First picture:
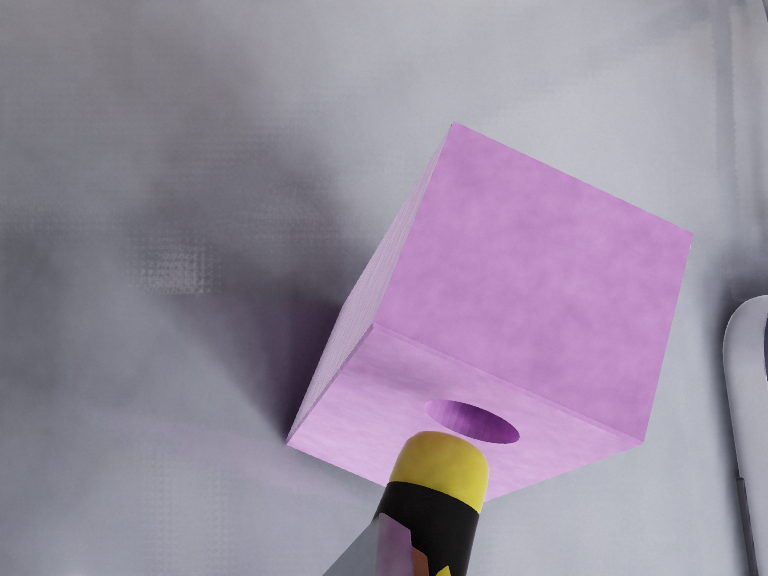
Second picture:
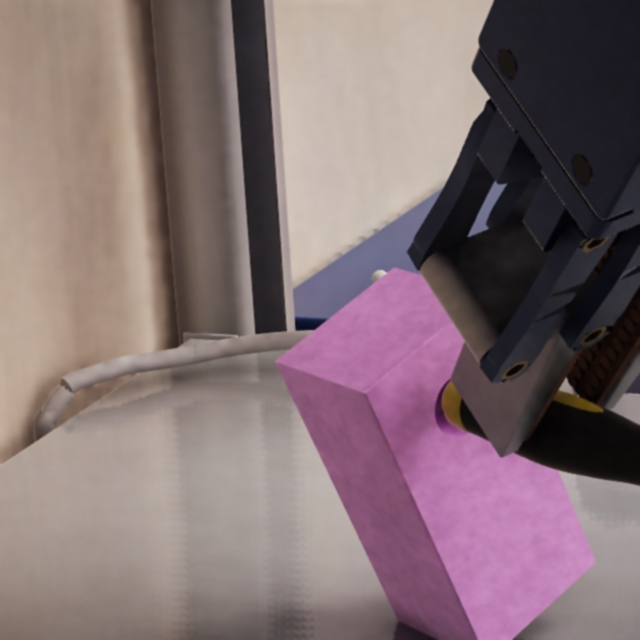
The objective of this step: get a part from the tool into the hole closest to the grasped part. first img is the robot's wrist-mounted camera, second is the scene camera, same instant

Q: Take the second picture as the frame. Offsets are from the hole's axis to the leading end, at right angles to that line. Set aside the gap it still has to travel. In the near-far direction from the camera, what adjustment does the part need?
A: Move it farther from the camera.

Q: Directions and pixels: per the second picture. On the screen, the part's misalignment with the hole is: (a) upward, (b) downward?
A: (a) upward
